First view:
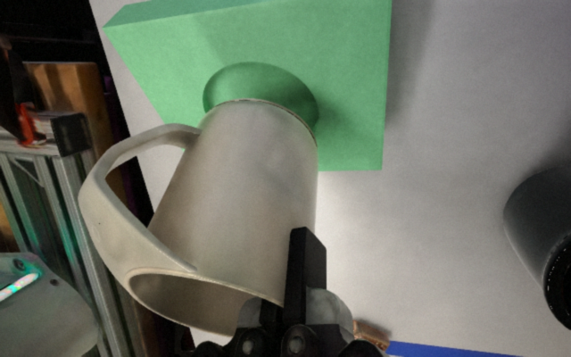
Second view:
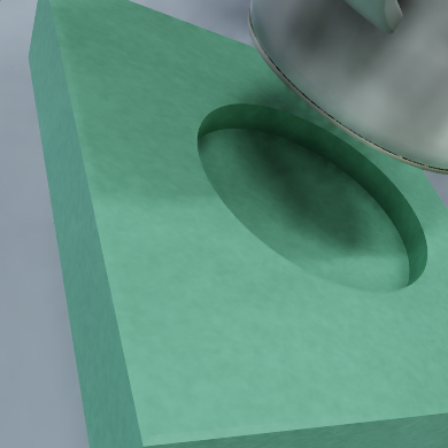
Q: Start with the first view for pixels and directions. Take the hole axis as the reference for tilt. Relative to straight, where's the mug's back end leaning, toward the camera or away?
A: It's leaning toward the camera.
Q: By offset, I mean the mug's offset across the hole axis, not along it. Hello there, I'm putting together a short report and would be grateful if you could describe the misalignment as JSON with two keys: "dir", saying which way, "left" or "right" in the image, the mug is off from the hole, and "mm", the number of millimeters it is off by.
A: {"dir": "right", "mm": 4}
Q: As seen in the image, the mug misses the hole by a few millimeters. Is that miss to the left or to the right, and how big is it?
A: To the right, 4 mm
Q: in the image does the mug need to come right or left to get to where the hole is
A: left
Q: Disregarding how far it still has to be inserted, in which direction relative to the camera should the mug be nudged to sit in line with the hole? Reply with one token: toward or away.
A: away
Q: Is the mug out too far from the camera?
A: No
